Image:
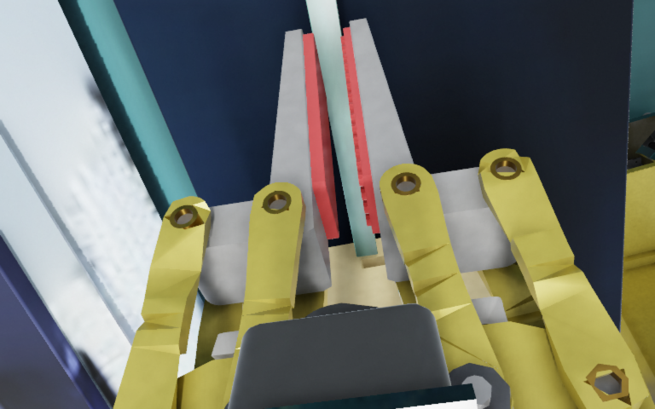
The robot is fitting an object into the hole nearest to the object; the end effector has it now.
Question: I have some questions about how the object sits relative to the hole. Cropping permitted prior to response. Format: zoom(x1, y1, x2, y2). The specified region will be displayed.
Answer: zoom(320, 200, 420, 300)
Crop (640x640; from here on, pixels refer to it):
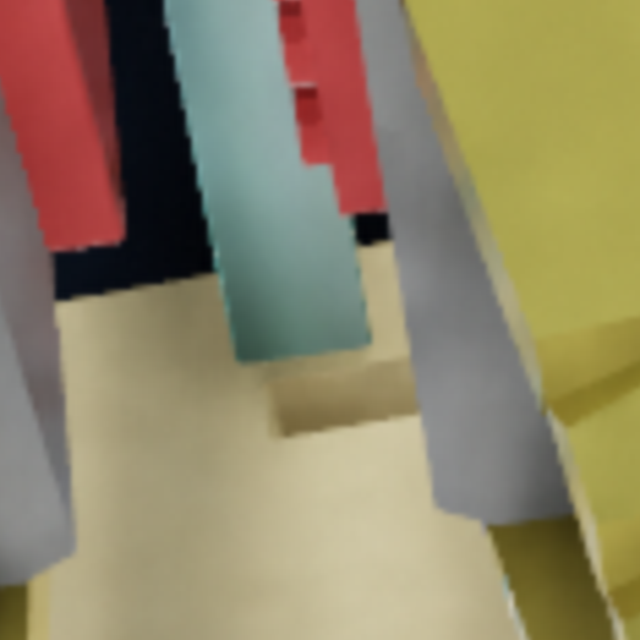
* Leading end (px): [303, 347]
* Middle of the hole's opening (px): [354, 395]
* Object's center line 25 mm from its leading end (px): [244, 21]
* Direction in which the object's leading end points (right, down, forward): [0.17, 0.76, 0.63]
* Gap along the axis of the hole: 0.0013 m
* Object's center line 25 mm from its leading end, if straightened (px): [221, 97]
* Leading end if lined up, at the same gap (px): [351, 384]
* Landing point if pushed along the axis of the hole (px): [307, 359]

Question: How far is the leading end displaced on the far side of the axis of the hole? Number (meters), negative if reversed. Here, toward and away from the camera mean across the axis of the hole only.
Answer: 0.0034

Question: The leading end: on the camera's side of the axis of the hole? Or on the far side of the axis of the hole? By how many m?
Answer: Far side, 0.0034 m

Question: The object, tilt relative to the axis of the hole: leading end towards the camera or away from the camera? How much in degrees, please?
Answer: Towards, 11°

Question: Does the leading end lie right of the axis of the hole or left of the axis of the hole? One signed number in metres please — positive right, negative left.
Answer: -0.0020

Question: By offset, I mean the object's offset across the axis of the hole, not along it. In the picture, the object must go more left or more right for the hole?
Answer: More right
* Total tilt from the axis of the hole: 13°
